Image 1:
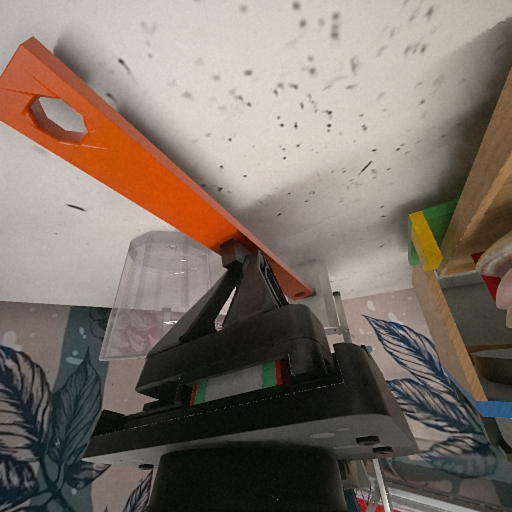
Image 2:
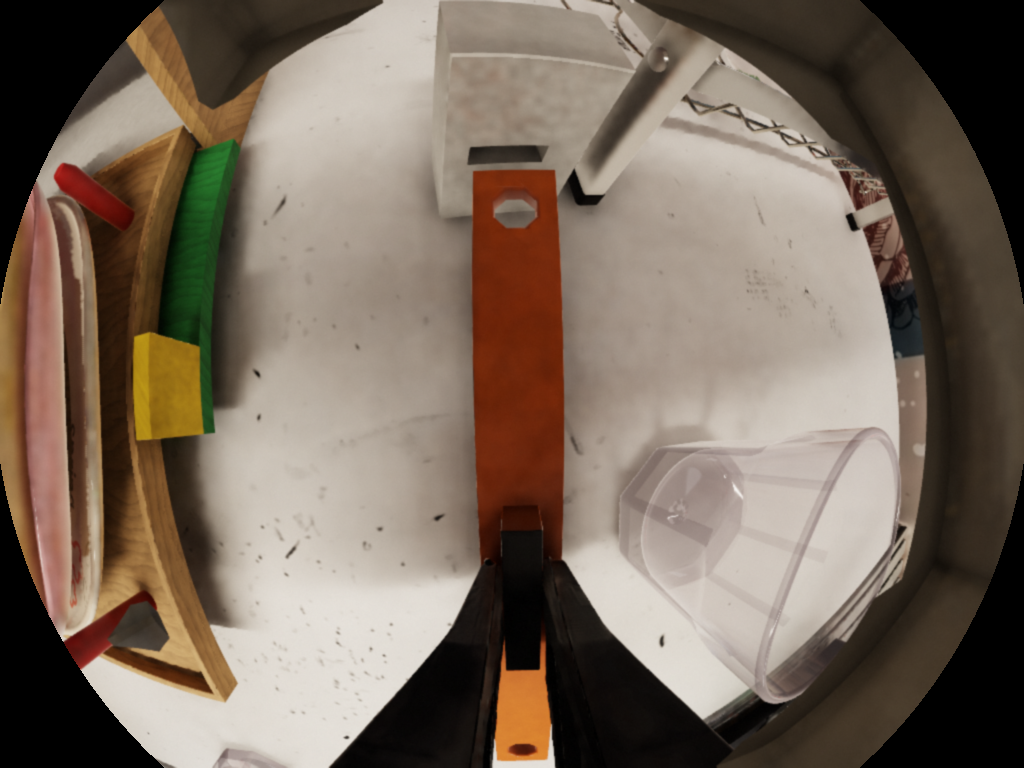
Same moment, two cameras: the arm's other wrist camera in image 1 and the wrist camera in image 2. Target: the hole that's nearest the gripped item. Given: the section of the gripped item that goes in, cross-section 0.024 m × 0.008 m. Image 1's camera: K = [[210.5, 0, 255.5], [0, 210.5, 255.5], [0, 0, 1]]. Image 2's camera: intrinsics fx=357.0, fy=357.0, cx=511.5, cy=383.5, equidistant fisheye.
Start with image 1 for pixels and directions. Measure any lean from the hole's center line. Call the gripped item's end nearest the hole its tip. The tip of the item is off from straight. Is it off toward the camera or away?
away
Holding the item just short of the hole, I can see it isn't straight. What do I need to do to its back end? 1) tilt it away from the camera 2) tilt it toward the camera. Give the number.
1
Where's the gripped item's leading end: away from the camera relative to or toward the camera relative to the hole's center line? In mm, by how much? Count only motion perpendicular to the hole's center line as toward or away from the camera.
1.0 mm toward
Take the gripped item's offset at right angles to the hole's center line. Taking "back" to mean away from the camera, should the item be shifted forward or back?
back
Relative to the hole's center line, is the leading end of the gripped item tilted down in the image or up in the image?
Down
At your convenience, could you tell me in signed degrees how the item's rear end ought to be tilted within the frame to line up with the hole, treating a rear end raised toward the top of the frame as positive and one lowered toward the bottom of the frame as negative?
-9°
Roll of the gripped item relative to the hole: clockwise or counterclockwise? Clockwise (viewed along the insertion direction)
Counterclockwise
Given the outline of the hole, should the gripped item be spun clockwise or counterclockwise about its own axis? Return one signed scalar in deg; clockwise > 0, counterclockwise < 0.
+12
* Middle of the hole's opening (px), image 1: (305, 293)
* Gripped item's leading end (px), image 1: (302, 294)
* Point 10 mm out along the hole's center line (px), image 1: (302, 292)
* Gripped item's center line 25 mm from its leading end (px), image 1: (294, 288)
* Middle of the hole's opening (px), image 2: (507, 154)
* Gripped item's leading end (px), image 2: (514, 175)
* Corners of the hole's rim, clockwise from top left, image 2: (469, 147), (549, 145), (541, 162), (467, 165)
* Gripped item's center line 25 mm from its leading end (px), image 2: (515, 250)
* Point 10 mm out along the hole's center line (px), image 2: (514, 178)
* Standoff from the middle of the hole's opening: 10.1 mm
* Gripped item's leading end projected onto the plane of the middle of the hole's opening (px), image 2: (507, 151)
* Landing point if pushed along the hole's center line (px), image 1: (306, 295)
